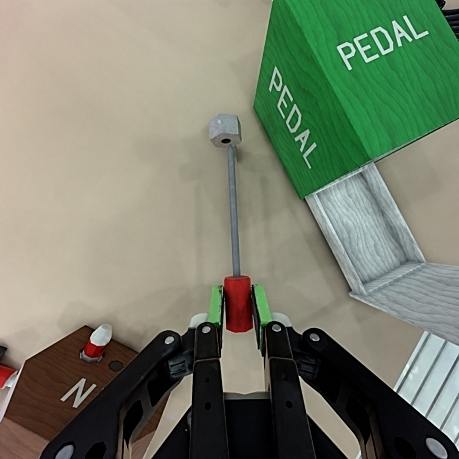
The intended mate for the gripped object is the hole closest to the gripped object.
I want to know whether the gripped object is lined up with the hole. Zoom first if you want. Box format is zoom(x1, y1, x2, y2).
zoom(190, 130, 290, 230)
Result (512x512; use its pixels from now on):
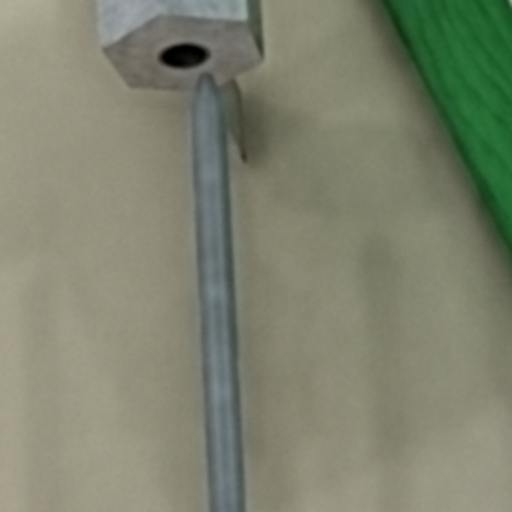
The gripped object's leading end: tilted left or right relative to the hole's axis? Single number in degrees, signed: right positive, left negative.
1
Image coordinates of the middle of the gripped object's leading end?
(205, 74)
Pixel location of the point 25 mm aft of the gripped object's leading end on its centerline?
(213, 227)
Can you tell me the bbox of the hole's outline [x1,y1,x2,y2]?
[162, 44, 206, 67]
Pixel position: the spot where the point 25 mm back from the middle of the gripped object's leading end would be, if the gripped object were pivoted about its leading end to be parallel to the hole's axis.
(215, 229)
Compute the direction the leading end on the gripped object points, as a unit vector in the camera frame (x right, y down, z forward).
[-0.05, -1.00, 0.08]
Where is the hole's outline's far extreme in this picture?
(185, 67)
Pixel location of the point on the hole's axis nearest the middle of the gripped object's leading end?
(185, 76)
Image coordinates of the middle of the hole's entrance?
(184, 56)
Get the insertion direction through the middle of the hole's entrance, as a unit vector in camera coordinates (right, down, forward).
[-0.06, -1.00, 0.05]
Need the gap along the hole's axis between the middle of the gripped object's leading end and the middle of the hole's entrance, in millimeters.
3.3
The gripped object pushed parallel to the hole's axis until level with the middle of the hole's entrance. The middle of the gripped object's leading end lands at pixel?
(204, 54)
